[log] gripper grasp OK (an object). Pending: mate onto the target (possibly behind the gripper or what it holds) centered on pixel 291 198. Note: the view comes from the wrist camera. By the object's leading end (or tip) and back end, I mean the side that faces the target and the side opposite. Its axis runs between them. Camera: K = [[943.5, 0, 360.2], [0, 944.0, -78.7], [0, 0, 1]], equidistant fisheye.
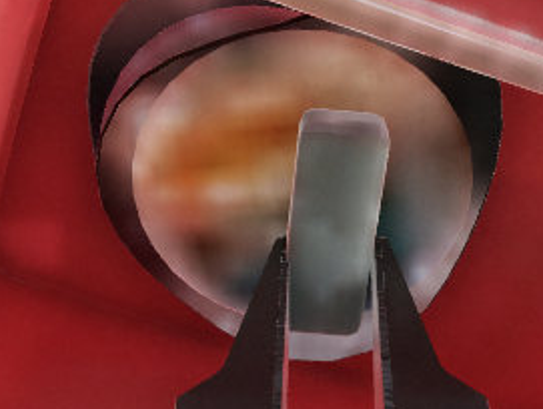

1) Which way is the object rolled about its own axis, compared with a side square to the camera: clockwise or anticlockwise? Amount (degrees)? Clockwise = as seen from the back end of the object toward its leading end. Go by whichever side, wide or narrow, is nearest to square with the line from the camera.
Clockwise, 9 degrees

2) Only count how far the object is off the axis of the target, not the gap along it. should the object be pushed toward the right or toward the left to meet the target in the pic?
toward the left

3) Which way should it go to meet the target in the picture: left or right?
Left

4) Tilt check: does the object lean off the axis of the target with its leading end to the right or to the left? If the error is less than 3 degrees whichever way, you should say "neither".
neither

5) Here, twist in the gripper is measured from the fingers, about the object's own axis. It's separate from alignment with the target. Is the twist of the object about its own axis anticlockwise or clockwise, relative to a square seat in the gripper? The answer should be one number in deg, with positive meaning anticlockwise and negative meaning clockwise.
-6

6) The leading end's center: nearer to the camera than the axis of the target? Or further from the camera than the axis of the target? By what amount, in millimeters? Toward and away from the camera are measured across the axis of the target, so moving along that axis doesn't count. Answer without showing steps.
Nearer, 1 mm

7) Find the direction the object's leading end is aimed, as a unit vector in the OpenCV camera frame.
[-0.05, -0.22, 0.98]

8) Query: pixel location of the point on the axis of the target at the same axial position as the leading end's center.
(291, 215)

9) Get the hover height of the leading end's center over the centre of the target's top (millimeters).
5 mm

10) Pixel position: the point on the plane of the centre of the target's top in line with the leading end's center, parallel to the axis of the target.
(330, 195)

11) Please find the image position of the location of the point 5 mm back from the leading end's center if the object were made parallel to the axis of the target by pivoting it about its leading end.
(331, 229)

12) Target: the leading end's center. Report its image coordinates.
(330, 212)

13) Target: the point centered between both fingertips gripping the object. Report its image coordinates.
(331, 235)

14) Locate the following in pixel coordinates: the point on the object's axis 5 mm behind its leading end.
(331, 229)
